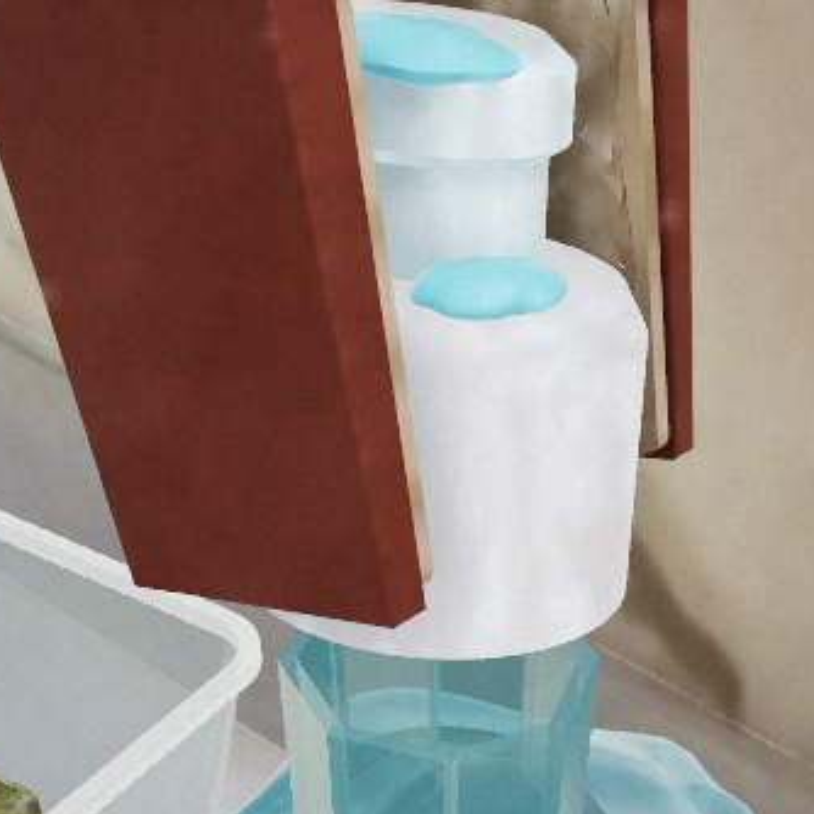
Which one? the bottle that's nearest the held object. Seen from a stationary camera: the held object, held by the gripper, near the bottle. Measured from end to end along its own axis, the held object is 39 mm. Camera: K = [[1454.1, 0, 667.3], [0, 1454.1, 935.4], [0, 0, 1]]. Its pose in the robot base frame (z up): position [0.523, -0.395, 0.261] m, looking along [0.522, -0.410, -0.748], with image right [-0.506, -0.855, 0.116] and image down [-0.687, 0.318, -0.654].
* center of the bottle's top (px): [441, 656]
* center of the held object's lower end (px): [437, 566]
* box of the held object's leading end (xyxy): [241, 490, 626, 658]
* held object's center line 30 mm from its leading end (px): [442, 160]
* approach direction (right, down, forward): [-0.12, 0.65, 0.75]
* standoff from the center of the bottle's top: 4.2 mm
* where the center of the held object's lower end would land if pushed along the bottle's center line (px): [437, 608]

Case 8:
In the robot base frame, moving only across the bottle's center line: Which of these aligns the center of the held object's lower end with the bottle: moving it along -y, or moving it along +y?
+y

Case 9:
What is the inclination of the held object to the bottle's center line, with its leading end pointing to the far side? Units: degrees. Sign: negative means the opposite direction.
-10

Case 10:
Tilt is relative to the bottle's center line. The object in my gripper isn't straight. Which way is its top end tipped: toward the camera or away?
Away from the camera.

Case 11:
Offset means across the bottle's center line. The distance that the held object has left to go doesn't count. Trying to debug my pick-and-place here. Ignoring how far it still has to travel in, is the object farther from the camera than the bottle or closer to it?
Farther

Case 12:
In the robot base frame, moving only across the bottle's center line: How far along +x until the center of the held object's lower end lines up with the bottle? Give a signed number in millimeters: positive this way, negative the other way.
-5.9

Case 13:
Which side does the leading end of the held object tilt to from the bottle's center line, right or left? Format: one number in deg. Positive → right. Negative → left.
-1

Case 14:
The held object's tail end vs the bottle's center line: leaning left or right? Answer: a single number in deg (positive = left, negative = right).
-1

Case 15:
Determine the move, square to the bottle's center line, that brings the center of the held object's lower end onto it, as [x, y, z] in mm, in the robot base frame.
[-5.9, 2.4, 0.0]

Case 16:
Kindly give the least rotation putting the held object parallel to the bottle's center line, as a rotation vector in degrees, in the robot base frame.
[-5, -9, 0]

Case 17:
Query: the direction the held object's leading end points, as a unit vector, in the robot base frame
[-0.15, 0.09, -0.98]
